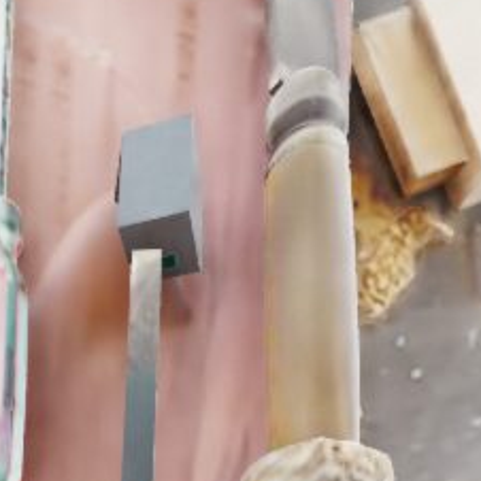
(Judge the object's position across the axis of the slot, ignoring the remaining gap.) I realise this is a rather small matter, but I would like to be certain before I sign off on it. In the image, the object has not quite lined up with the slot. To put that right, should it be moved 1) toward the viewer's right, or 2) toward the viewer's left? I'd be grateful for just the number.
1
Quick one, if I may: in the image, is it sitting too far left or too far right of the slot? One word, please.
left
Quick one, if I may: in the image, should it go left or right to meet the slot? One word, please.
right
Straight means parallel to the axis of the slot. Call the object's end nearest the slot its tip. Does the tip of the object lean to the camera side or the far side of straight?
It leans to the camera side, by 5.4°.
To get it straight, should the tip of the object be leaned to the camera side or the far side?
Lean it 5.4° to the far side.
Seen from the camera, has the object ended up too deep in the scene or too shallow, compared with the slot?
Too shallow
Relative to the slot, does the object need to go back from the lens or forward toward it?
Back from the lens, 7.9 mm.
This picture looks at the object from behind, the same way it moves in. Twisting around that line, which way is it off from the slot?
Clockwise.
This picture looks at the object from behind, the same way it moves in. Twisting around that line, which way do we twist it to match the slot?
Counterclockwise.
